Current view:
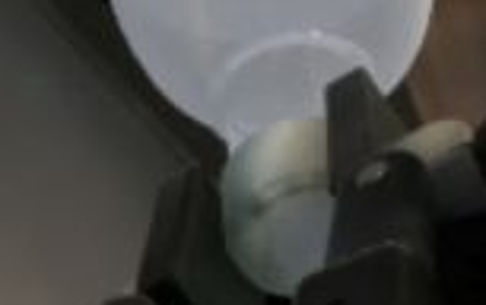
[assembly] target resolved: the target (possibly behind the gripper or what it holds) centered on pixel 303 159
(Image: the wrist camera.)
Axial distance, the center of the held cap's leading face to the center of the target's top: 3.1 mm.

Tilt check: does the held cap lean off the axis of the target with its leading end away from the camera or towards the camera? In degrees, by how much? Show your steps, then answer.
Leading end at (304, 182)
10 mm back along its center line: (312, 224)
If it were straight, that would be at (312, 232)
The difference has a component of 6.3 px towards the camera
At about 3.77 px/mm, that's 6.3 / 3.77 = 1.7 mm
Its tail end leans asin(1.7 / 10) = 10° that way, so its leading end points away from the camera
=> Away, 10°
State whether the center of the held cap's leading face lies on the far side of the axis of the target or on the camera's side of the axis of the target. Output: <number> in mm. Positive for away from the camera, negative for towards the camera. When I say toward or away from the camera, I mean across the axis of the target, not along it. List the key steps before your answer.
Leading end at (304, 182), target at (303, 159)
Gap along the axis ≈ 3.1 mm
Pushed straight on, it lands at (301, 168)
Its miss has a component of 7.8 px away from the camera
Scale that way ≈ 3.87 px/mm
Offset = 7.8 / 3.87 = 2.0 mm
=> 2.0
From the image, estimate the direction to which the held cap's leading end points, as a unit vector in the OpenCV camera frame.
[-0.16, -0.63, 0.76]
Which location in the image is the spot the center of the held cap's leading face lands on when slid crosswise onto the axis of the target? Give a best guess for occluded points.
(306, 174)
